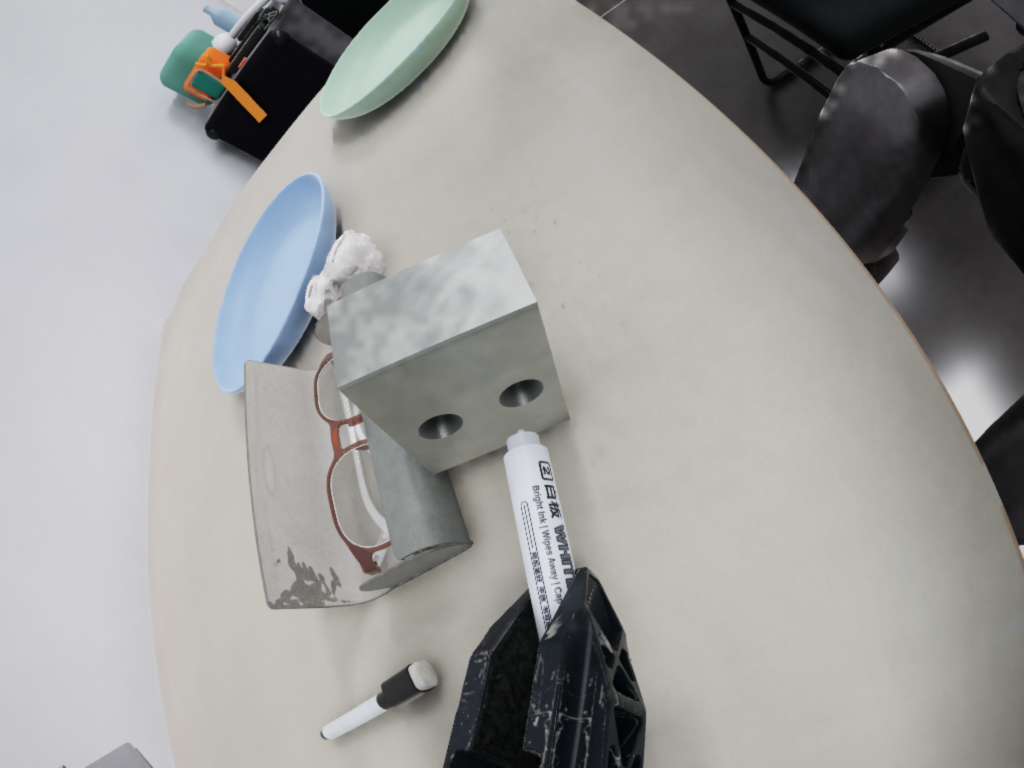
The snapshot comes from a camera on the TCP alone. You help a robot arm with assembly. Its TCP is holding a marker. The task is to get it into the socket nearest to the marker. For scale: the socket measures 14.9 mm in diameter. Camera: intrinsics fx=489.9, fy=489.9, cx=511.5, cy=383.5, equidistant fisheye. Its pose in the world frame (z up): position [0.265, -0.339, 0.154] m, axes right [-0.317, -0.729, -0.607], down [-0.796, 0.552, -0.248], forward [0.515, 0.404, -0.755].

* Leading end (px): (520, 429)
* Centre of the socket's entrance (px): (521, 393)
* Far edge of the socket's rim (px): (525, 404)
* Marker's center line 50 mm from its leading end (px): (554, 592)
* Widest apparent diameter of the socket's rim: 47 px
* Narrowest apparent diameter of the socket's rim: 23 px
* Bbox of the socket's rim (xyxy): [499, 379, 543, 407]
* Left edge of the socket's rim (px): (499, 402)
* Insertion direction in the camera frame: [-0.32, -0.80, 0.52]
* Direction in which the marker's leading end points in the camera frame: [-0.18, -0.84, 0.52]
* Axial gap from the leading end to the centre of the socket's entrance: 11.5 mm
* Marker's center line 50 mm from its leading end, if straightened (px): (580, 584)
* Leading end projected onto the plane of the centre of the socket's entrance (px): (508, 399)
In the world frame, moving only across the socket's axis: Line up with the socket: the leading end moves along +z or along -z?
-z
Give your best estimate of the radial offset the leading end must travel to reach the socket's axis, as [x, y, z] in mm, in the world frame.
[0.0, -3.9, -2.0]
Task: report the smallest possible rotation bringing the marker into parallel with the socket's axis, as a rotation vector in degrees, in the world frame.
[0, -4, 7]
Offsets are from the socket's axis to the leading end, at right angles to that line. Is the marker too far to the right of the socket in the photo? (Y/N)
N
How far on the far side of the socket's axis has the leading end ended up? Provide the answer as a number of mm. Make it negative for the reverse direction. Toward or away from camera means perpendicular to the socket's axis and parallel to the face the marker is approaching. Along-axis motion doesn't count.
0.2
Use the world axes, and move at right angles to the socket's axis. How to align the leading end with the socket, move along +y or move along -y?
-y
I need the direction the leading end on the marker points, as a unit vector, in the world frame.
[0.99, -0.12, -0.08]
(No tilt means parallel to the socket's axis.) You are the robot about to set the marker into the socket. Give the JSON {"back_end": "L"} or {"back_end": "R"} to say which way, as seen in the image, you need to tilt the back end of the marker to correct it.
{"back_end": "R"}
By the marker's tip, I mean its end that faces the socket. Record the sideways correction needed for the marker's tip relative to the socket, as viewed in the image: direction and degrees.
Left, 8°
